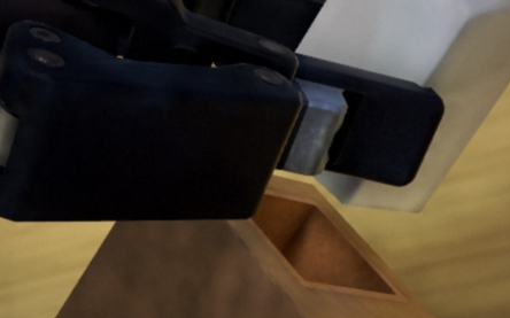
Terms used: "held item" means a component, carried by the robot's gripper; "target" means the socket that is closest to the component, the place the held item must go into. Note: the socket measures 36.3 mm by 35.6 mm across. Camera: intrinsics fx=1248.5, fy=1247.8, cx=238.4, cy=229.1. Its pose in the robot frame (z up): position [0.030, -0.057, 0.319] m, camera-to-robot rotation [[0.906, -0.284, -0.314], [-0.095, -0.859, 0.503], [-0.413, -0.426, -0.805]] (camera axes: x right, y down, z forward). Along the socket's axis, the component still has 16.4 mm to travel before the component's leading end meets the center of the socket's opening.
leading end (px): (336, 169)
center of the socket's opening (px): (310, 240)
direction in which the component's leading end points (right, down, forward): [-0.50, 0.79, 0.35]
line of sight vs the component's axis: 74.4°
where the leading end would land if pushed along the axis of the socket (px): (300, 221)
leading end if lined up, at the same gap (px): (347, 186)
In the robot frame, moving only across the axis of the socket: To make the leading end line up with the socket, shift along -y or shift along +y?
-y
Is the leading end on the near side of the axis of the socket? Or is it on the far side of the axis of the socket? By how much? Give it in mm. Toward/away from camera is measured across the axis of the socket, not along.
7 mm to the far side
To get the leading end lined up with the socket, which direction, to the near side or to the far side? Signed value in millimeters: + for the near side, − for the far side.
7
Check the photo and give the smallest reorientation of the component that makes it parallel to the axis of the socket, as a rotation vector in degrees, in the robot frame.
[0, 1, -1]
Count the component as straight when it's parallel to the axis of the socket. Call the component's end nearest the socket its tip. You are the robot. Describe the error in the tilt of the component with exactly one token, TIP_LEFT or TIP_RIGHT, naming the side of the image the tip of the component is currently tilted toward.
TIP_RIGHT
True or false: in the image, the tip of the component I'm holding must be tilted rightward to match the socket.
False
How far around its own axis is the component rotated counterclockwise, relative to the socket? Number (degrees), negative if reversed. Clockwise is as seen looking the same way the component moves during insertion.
6.3
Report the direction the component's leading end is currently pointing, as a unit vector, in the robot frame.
[-0.79, -0.46, -0.41]
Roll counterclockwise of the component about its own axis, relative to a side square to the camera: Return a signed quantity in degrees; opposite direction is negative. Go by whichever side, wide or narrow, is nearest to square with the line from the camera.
-31.3
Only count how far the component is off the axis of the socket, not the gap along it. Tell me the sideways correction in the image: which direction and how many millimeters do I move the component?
Right, 5 mm
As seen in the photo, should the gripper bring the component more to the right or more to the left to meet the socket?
It should bring it more to the right.
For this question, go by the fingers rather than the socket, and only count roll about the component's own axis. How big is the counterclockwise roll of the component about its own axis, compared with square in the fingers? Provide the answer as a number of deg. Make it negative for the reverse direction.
27.4
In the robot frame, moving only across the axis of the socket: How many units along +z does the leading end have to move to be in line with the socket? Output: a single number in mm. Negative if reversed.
3
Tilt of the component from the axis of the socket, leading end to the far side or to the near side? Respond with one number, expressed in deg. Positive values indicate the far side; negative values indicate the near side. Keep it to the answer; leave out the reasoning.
-0.1
